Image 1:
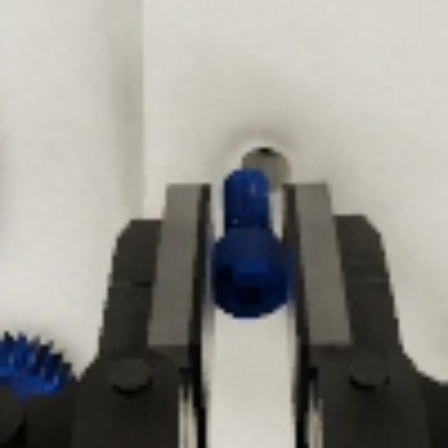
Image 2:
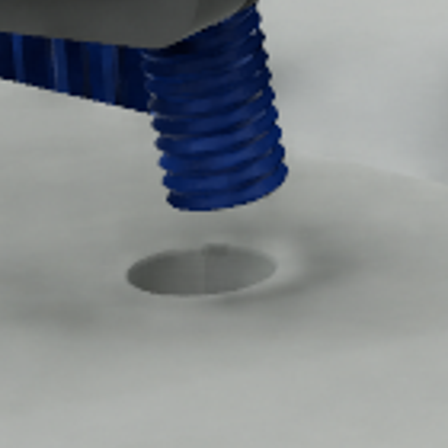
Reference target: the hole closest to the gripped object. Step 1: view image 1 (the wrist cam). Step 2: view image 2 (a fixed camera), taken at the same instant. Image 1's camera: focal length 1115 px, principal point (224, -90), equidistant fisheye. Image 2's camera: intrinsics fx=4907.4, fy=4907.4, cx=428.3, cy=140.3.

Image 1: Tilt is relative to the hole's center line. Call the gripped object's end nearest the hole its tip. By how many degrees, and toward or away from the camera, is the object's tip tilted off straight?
2.9 degrees, toward the camera.
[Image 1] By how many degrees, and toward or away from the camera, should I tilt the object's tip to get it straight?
2.9 degrees, away from the camera.
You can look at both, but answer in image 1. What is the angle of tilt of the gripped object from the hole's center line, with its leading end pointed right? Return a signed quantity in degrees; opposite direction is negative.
-4.8
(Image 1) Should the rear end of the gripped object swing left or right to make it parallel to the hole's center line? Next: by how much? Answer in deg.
4.8° left
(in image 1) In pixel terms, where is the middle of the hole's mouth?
(264, 172)
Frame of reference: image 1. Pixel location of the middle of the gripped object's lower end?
(245, 185)
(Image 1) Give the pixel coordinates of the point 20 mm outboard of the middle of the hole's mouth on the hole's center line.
(258, 239)
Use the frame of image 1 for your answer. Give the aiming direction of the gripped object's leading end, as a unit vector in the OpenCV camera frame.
[-0.01, -0.37, 0.93]
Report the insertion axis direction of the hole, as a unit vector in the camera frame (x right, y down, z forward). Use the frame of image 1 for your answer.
[0.07, -0.31, 0.95]
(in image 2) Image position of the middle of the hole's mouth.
(201, 267)
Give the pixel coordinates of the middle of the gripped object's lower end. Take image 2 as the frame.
(227, 187)
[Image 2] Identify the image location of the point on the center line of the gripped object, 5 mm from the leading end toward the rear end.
(213, 111)
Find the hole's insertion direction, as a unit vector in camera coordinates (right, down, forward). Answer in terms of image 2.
[0.06, 0.95, 0.31]
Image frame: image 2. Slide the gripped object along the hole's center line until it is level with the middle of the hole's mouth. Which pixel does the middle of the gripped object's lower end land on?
(232, 253)
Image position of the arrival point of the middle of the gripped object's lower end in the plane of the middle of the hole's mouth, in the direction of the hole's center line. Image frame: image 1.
(247, 172)
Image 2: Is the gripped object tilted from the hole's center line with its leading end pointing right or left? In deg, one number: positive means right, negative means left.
5.5
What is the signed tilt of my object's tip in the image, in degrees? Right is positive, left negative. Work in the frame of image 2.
5.5°
